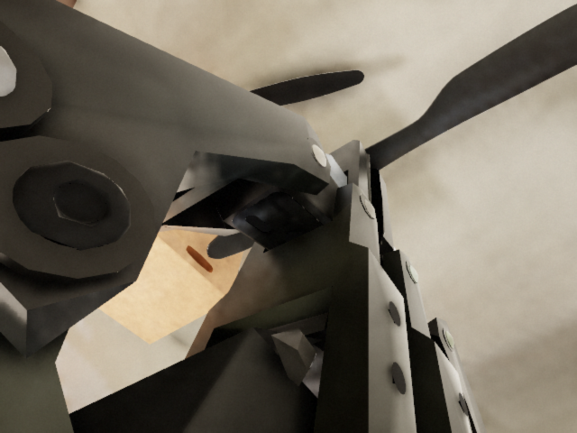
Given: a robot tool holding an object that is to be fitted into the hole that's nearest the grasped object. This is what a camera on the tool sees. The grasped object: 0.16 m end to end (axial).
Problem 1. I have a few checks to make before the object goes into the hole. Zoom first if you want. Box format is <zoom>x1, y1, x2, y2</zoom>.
<zoom>150, 220, 250, 320</zoom>
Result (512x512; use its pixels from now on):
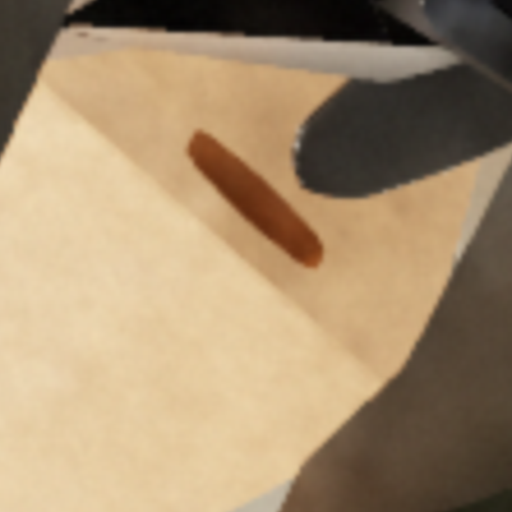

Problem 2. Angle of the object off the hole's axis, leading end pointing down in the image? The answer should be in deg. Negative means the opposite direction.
-1

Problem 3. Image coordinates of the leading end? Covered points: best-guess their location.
(304, 177)

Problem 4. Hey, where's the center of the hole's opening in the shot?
(257, 201)

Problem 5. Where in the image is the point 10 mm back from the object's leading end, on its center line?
(398, 121)

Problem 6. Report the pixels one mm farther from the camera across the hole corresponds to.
7.8

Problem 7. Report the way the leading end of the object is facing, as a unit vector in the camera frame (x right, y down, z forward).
[-0.82, 0.48, 0.32]

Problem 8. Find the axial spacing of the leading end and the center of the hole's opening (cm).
0.50 cm

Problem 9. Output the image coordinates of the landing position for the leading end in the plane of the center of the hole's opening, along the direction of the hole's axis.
(260, 204)

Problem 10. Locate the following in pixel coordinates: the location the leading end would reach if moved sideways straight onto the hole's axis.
(300, 173)
